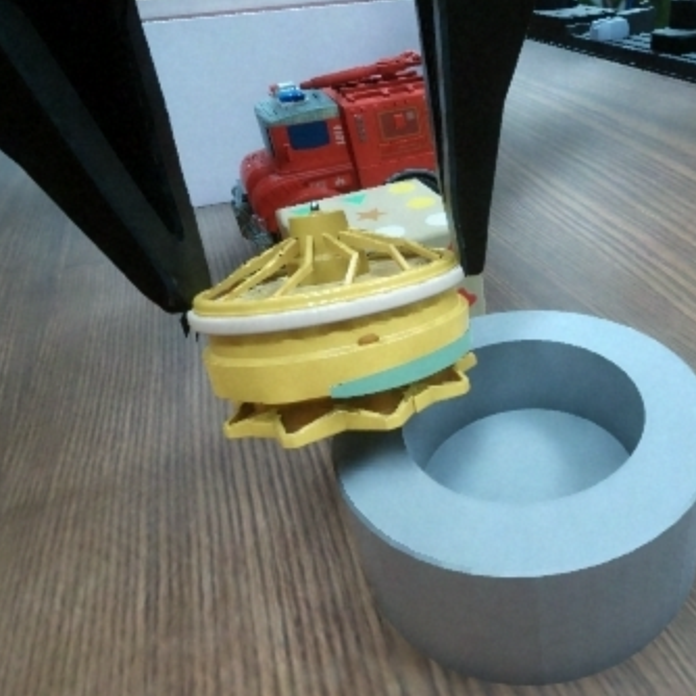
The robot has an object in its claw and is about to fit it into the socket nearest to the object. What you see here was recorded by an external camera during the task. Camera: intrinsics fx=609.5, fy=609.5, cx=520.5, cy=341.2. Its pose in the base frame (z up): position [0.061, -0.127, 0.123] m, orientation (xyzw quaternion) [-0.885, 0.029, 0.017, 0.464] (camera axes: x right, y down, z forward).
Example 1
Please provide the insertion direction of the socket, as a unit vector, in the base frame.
[0.00, 0.00, -1.00]
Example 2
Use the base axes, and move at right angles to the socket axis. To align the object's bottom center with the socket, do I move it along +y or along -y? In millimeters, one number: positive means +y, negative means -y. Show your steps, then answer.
Move right ≈ 33.3 mm, along [0.98, 0.18, 0.00]
Move farther from the camera ≈ -2.4 mm, along [-0.18, 0.98, 0.00]
y: 33.3 × 0.18 + -2.4 × 0.98 = 3.6 mm
Answer: 3.6
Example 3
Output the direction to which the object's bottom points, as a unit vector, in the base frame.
[0.08, -0.32, -0.95]
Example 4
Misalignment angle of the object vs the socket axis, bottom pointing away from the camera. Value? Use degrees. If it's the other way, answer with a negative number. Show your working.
If it were straight, the object would be seen about 53° from end-on
It's seen about 72° from end-on
Its tail end leans 72 - 53 = 19° farther from the camera, so its bottom points closer to the camera
Answer: -19
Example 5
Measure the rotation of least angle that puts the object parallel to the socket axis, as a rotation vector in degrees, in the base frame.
[18, 4, 0]
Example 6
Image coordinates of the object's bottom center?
(357, 393)
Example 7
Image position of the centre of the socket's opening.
(522, 408)
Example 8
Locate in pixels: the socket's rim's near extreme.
(553, 499)
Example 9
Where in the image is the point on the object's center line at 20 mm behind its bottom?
(334, 297)
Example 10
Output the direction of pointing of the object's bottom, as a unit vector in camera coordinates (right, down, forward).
[0.14, 0.95, 0.28]
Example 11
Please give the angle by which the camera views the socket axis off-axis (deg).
49
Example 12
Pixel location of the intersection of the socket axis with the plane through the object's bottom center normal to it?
(520, 371)
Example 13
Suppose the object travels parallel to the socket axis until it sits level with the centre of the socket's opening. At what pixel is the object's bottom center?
(367, 429)
